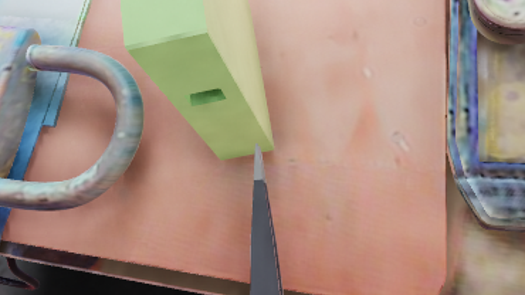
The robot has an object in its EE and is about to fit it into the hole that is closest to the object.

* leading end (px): (257, 145)
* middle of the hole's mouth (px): (205, 97)
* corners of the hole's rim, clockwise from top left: (183, 95), (219, 87), (227, 99), (191, 106)
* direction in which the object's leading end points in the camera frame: [-0.04, -0.92, 0.40]
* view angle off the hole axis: 69°
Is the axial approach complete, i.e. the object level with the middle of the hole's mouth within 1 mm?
no
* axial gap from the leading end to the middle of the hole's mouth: 12 mm
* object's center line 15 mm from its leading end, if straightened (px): (270, 225)
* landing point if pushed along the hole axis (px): (248, 88)
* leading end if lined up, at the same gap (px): (213, 154)
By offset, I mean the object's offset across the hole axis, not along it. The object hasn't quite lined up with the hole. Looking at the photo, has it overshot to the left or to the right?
It has overshot to the right.
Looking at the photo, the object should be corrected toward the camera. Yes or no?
No
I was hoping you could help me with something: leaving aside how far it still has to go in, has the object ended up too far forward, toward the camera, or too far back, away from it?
forward
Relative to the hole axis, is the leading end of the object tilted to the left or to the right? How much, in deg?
6° right
